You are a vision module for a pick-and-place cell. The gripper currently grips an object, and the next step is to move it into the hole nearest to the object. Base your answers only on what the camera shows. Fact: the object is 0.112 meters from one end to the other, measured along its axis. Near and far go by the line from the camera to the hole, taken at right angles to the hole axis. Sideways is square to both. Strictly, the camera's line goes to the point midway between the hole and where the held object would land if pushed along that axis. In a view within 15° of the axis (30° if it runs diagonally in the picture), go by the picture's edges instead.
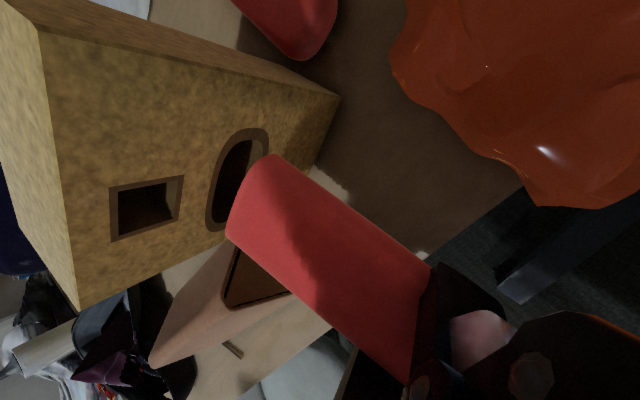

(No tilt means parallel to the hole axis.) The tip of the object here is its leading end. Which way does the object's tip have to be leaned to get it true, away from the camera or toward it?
Away
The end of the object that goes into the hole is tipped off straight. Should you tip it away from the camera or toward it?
away
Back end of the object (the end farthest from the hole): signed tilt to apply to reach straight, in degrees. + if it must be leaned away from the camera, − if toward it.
-7°
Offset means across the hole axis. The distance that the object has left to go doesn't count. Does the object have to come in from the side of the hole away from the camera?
No
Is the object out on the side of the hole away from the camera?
No
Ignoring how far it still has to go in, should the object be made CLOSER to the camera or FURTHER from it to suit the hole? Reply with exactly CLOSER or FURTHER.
FURTHER
